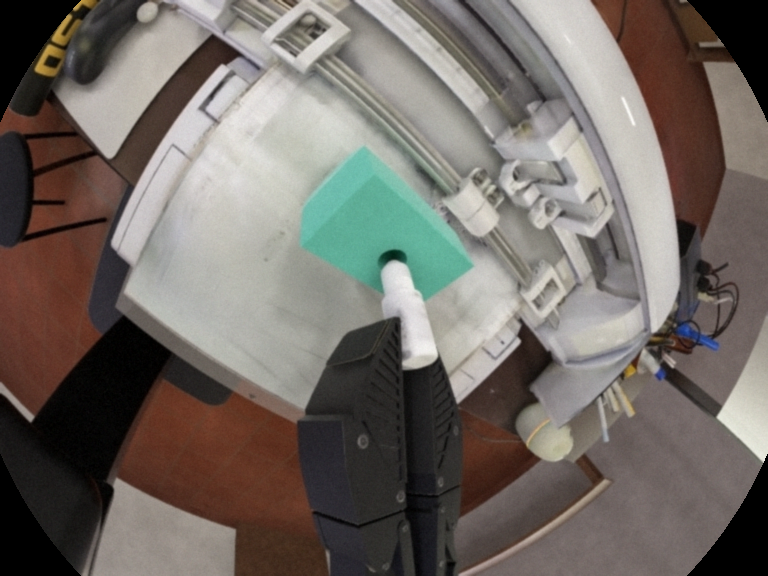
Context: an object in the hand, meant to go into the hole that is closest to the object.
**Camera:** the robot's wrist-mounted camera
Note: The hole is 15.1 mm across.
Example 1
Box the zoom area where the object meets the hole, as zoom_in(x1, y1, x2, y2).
zoom_in(310, 210, 450, 350)
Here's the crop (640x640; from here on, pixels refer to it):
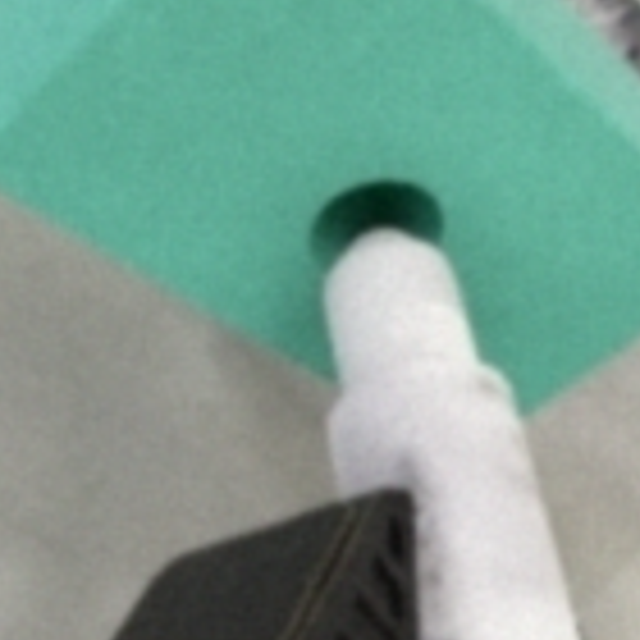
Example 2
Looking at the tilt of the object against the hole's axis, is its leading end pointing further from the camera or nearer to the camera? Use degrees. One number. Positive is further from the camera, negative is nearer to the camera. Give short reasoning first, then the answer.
Leading end at (378, 246)
30 mm back along its center line: (436, 486)
If it were straight, that would be at (441, 463)
The difference has a component of 23.2 px further from the camera
At about 6.04 px/mm, that's 23.2 / 6.04 = 3.8 mm
Its back end leans asin(3.8 / 30) = 7° that way, so its leading end points nearer to the camera
Final answer: -7
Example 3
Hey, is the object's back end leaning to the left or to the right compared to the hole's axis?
left
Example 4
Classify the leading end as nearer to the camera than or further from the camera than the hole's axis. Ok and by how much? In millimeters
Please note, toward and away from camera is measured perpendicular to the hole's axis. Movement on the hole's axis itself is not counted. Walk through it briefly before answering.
Leading end at (378, 246), hole at (376, 233)
Gap along the axis ≈ 1.9 mm
Pushed straight in, it lands at (375, 234)
Its miss has a component of 1.1 px further from the camera
Scale that way ≈ 6.55 px/mm
Offset = 1.1 / 6.55 = 0.2 mm
Final answer: further, 0.2 mm
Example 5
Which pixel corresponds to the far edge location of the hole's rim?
(390, 278)
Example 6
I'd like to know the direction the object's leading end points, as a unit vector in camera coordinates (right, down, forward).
[-0.17, -0.81, 0.55]
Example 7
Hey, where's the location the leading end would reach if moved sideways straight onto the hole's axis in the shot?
(380, 245)
